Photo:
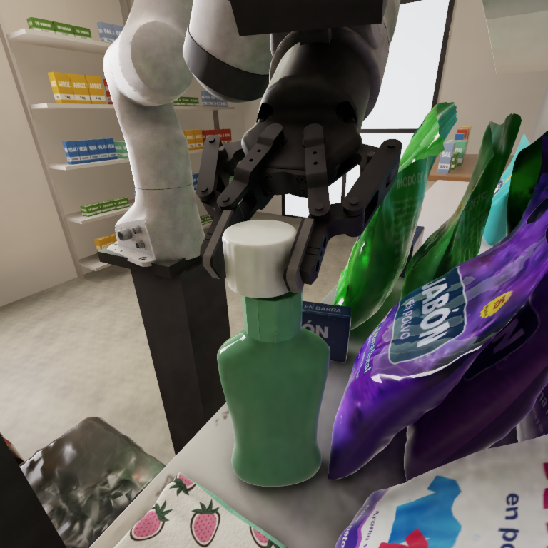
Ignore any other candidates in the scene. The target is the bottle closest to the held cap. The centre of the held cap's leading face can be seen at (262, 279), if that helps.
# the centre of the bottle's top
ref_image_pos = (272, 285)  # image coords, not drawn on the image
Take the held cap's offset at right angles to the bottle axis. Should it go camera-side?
Yes.
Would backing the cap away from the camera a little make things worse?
Yes
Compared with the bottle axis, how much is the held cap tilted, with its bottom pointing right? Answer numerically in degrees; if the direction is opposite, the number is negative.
0
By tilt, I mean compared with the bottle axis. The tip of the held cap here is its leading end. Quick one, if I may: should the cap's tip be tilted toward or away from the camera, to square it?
Toward
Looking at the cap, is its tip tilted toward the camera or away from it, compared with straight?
away
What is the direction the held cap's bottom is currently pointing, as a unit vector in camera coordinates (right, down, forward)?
[0.03, 0.87, 0.49]
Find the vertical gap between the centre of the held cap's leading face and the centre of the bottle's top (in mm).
3.2 mm
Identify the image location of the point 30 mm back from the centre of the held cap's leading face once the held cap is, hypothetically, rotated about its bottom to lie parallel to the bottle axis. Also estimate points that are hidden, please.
(260, 232)
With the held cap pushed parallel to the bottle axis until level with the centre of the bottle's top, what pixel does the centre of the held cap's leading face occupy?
(262, 284)
